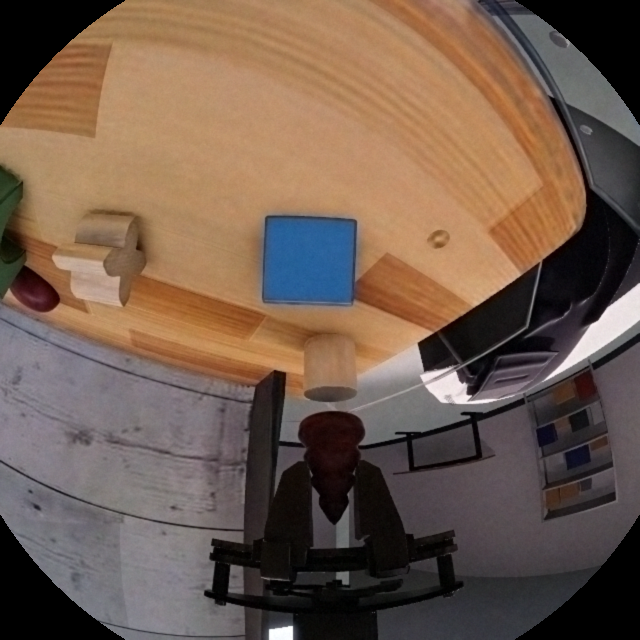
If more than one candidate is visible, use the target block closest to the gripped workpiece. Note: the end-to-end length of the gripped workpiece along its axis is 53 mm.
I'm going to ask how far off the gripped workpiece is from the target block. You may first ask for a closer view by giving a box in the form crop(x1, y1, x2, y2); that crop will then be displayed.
crop(220, 320, 430, 530)
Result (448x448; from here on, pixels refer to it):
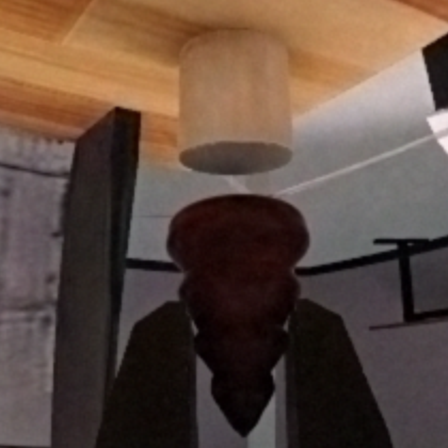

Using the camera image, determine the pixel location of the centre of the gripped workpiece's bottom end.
x=236, y=216

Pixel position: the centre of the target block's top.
x=236, y=161

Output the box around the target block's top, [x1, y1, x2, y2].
[177, 142, 293, 176]

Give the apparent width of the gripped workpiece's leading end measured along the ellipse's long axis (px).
126 px

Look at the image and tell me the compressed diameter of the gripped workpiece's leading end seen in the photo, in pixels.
50 px

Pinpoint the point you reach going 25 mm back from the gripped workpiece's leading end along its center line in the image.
x=240, y=316

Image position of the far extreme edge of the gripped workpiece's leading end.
x=237, y=239

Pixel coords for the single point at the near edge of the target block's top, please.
x=235, y=142

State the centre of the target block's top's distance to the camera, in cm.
13.6 cm

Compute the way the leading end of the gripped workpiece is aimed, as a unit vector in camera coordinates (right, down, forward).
[-0.01, -0.69, 0.73]

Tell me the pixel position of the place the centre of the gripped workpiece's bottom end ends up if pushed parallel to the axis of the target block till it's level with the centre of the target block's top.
x=235, y=163

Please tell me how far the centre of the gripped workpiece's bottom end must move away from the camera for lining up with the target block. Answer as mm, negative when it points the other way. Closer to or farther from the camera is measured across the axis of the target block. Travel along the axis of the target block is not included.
-2.3

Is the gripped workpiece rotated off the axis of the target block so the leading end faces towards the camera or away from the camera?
away

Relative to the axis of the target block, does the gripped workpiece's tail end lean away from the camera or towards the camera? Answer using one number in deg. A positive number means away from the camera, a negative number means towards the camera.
-13

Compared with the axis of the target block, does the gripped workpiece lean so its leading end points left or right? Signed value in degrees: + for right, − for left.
-1
